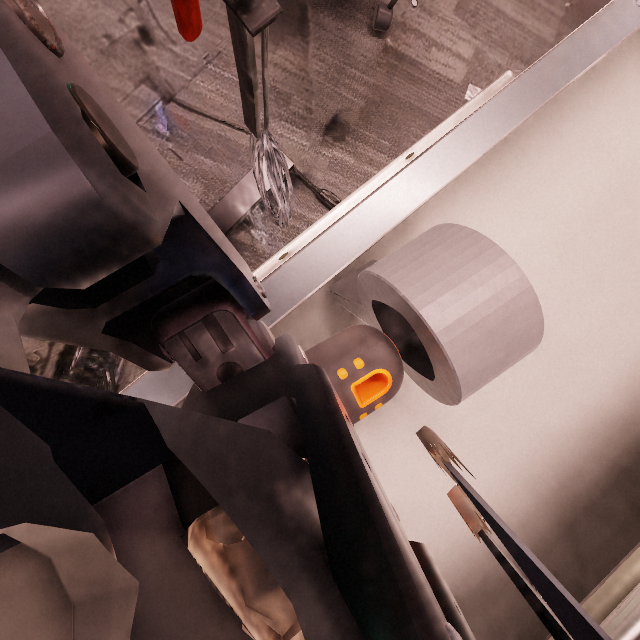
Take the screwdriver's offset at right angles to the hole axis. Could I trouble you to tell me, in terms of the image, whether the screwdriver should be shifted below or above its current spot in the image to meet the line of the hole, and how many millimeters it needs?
Above, 0.7 mm

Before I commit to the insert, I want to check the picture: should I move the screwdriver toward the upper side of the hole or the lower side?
Move it toward the upper side in the picture.

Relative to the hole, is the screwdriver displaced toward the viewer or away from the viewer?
Away from the viewer

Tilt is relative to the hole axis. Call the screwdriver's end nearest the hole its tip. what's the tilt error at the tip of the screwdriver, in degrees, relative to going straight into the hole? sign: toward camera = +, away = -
-7°
